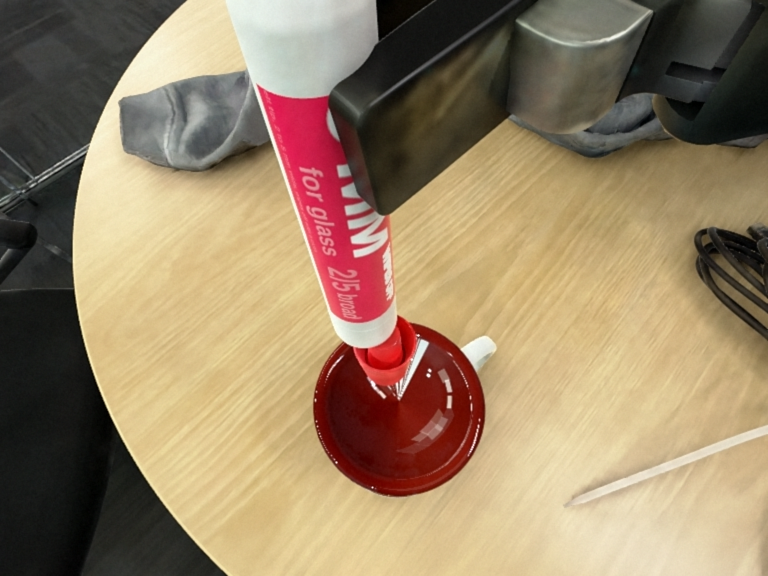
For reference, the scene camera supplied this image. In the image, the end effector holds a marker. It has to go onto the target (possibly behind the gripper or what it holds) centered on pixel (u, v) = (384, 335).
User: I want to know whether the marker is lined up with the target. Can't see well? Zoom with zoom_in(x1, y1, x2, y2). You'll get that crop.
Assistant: zoom_in(280, 250, 410, 380)
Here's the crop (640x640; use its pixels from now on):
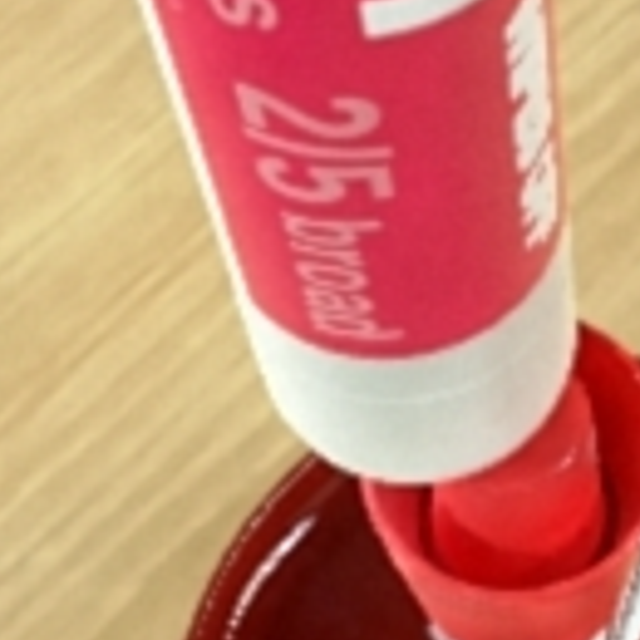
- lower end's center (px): (419, 341)
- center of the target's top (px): (515, 418)
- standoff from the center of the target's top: 1.6 mm

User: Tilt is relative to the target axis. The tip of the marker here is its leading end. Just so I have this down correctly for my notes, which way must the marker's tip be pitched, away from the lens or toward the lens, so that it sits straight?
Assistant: Away

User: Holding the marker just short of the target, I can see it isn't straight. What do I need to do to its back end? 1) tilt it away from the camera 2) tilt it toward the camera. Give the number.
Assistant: 2

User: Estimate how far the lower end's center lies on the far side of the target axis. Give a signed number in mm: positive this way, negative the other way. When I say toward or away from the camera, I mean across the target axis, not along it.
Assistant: +4.9

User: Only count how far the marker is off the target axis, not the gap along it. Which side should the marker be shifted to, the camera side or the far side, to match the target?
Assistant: The camera side, 4.9 mm.
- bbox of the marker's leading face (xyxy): [264, 204, 575, 488]
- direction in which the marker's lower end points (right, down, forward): [0.04, 0.48, 0.88]

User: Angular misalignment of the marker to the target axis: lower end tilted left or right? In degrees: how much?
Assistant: 1 degree right
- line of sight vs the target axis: 20 degrees
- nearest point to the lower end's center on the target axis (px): (514, 409)
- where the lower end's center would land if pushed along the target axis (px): (421, 351)
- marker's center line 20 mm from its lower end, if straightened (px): (395, 194)
